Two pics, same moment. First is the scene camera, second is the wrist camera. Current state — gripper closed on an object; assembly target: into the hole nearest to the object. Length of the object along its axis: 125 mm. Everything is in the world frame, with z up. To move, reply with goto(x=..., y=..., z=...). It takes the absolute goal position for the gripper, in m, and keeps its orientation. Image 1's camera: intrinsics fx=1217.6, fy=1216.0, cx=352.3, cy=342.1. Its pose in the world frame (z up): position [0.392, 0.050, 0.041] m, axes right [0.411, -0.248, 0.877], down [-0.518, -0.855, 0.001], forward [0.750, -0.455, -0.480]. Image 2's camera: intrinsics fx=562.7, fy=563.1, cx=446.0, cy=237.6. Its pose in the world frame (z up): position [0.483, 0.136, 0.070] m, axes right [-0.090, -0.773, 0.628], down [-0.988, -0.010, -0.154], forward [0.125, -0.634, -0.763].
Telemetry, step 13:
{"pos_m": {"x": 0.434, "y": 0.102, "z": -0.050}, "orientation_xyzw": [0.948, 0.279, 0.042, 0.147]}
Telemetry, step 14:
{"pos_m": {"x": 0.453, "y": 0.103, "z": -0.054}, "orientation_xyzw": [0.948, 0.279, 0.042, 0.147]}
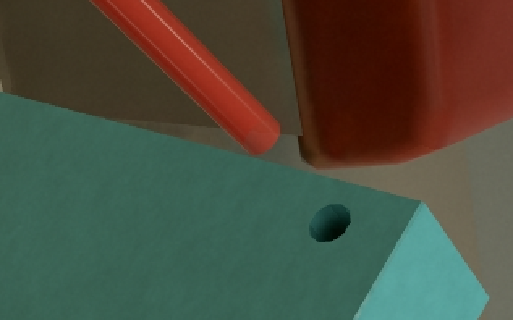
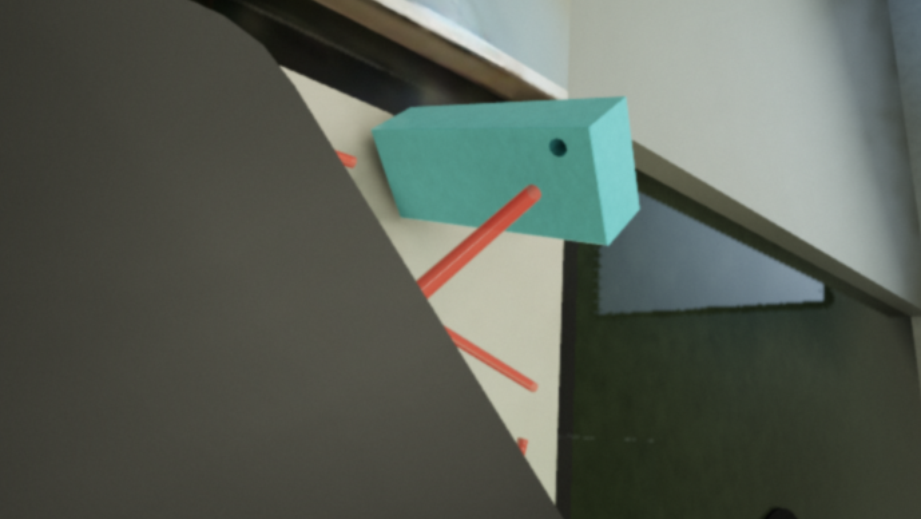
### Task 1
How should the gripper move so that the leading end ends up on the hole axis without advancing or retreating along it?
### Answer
goto(x=0.457, y=0.105, z=-0.059)

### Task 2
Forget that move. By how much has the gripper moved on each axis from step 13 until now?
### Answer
{"x": 0.019, "y": 0.001, "z": -0.004}

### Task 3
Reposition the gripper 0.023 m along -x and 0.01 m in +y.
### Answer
goto(x=0.430, y=0.113, z=-0.054)
